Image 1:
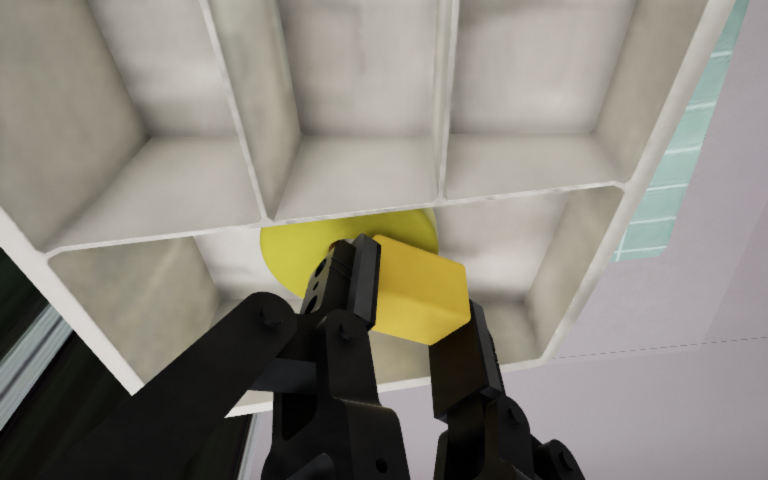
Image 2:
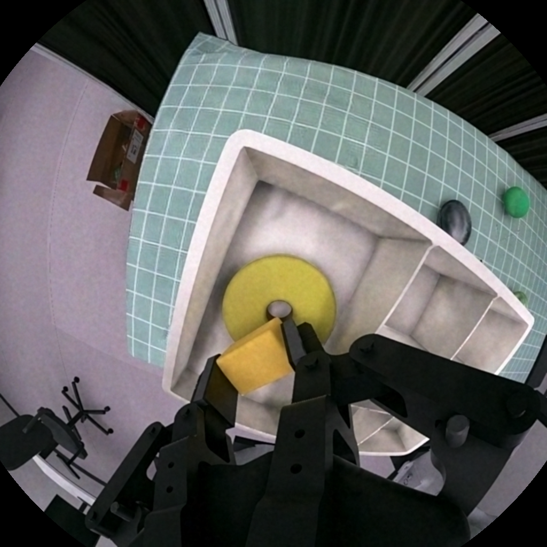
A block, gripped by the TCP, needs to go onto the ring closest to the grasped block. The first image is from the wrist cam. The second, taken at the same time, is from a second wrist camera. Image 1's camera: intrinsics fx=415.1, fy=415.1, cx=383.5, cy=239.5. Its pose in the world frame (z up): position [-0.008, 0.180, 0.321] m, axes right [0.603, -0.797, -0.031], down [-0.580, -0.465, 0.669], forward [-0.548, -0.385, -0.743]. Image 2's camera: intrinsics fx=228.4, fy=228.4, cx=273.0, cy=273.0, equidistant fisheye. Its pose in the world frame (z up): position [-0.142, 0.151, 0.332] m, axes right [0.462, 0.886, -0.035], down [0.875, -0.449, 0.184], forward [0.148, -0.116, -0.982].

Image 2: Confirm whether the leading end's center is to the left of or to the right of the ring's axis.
left

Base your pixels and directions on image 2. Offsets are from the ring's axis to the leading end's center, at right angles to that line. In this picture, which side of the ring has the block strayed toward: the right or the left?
It has strayed toward the left.

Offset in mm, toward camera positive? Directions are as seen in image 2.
-19.6 mm

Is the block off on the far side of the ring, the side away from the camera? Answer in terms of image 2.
Yes

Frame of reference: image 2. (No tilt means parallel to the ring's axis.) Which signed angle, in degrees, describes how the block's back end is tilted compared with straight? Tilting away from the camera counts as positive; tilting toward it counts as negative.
-3°

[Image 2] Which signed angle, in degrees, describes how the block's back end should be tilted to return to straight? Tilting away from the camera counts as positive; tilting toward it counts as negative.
+3°

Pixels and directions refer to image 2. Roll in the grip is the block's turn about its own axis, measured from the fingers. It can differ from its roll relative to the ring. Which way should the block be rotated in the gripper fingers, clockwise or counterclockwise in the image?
Clockwise

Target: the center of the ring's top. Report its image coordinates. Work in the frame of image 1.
(348, 258)

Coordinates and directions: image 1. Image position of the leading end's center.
(405, 265)

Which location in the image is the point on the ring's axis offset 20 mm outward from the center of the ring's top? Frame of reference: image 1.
(343, 300)

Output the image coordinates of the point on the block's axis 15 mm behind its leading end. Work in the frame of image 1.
(405, 302)

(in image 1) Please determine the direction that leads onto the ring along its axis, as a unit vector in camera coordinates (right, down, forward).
[0.03, -0.67, 0.74]

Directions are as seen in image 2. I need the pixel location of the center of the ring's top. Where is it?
(279, 315)

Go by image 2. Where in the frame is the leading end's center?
(264, 347)

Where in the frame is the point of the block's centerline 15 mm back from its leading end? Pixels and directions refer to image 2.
(257, 359)

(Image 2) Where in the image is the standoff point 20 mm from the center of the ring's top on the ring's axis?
(278, 330)

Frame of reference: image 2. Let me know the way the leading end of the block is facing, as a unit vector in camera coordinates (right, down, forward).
[0.19, -0.11, 0.98]

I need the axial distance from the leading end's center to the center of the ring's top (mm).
3.8

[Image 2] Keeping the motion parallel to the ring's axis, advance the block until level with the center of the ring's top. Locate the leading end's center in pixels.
(265, 344)

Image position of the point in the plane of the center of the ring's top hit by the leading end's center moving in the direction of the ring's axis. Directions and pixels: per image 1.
(405, 257)
